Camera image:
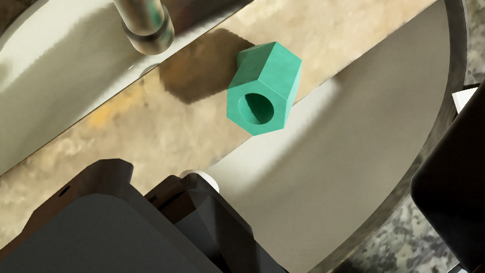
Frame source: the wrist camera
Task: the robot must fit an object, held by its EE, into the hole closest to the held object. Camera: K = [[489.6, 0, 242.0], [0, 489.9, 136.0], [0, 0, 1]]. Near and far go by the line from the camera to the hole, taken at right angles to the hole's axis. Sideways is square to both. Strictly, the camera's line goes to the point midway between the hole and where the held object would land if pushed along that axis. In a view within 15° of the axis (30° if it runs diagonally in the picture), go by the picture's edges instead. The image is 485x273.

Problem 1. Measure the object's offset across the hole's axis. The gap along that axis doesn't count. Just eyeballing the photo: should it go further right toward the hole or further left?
It should go further right.
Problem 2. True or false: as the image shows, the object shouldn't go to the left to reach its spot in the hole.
True
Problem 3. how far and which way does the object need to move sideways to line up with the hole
8 mm right
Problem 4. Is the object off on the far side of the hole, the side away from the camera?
No
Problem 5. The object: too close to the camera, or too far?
Too close
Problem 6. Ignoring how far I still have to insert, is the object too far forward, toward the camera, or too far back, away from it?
It's too far forward.
